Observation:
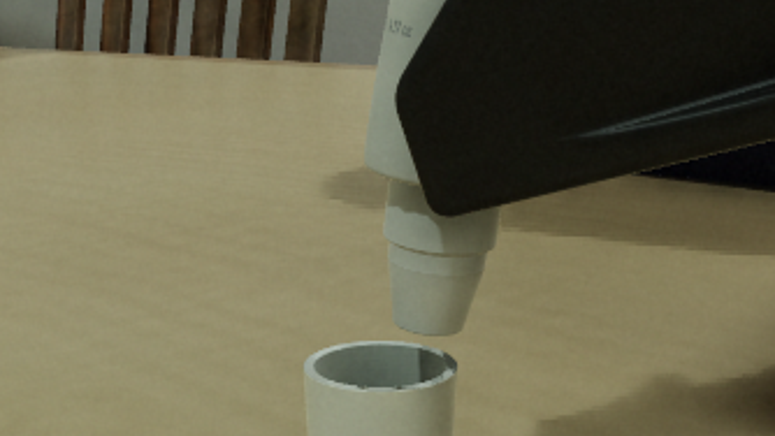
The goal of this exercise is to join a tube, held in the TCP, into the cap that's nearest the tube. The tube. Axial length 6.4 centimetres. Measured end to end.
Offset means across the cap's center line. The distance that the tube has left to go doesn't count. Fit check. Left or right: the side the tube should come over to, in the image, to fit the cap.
Left

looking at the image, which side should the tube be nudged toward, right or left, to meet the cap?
left

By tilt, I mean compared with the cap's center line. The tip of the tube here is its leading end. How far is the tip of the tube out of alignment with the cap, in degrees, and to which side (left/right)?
6 degrees, left

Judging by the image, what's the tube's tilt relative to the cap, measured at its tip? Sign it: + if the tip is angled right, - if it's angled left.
-6°
